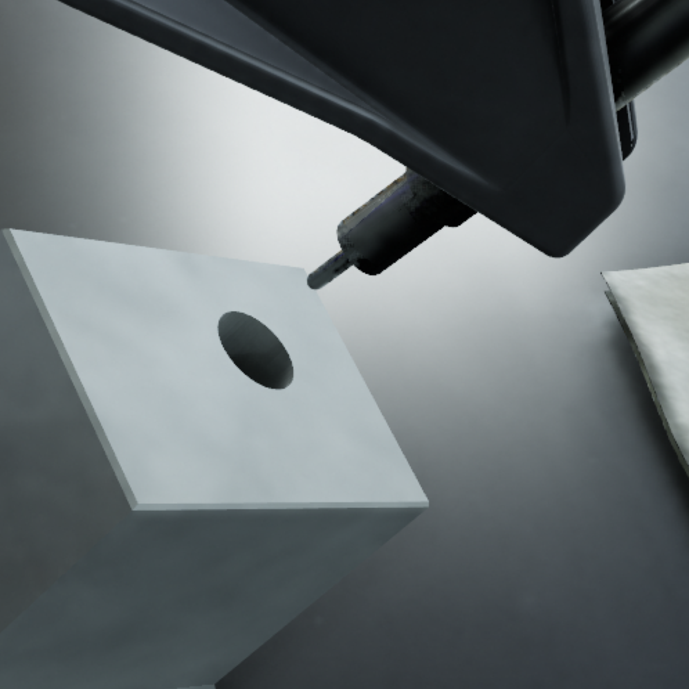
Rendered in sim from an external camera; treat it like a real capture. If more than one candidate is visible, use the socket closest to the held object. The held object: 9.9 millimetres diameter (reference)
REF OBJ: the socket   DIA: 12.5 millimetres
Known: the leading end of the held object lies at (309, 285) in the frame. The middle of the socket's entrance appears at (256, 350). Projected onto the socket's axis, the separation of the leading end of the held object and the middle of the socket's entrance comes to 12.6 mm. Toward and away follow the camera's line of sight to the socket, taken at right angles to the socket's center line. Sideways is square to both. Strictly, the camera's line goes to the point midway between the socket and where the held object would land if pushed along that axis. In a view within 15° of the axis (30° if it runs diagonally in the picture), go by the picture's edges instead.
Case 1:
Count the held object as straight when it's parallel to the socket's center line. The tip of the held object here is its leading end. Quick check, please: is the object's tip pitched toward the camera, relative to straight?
No
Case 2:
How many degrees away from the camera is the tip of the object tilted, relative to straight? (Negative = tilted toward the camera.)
5°
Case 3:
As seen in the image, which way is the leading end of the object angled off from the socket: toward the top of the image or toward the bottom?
top
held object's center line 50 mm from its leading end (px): (613, 58)
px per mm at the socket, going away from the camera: 4.0
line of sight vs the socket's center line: 59°
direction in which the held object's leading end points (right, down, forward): [-0.68, 0.47, 0.56]
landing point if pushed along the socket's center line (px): (246, 345)
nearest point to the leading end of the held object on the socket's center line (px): (319, 290)
